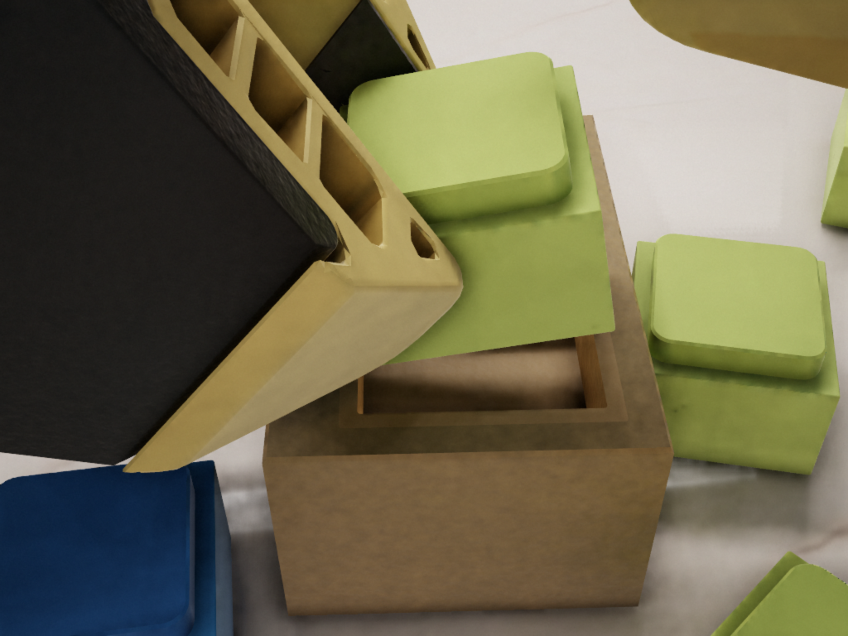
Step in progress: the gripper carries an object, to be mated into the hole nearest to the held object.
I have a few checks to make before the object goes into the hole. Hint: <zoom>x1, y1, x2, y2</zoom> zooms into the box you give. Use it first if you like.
<zoom>250, 140, 690, 580</zoom>
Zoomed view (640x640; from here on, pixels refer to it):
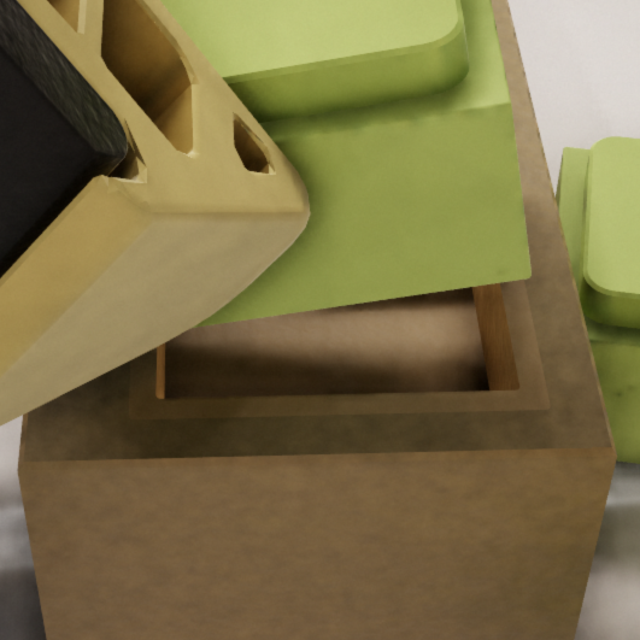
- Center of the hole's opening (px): (327,267)
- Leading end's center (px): (338,186)
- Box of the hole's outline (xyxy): [155, 153, 520, 398]
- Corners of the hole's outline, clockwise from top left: (161,161), (475,153), (520,389), (155,398)
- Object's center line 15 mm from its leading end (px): (310,57)
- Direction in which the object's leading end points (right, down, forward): [0.20, 0.71, 0.67]
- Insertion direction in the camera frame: [0.01, 0.72, 0.69]
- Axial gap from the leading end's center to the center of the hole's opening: 8.8 mm
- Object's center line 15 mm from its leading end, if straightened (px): (343,55)
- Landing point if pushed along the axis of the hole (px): (335,254)
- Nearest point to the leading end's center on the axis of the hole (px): (330,198)

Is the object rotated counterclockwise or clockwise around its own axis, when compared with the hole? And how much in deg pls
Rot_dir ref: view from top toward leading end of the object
1.1° clockwise

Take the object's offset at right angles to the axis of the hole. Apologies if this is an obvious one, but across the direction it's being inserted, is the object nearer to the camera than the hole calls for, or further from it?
further

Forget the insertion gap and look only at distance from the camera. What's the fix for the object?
Move it toward the camera.

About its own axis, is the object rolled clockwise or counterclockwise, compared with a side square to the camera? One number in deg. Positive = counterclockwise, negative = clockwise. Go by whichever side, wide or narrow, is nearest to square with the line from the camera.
-5.5

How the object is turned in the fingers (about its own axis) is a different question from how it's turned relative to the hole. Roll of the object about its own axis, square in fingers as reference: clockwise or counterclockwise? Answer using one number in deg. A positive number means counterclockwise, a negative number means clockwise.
-1.1
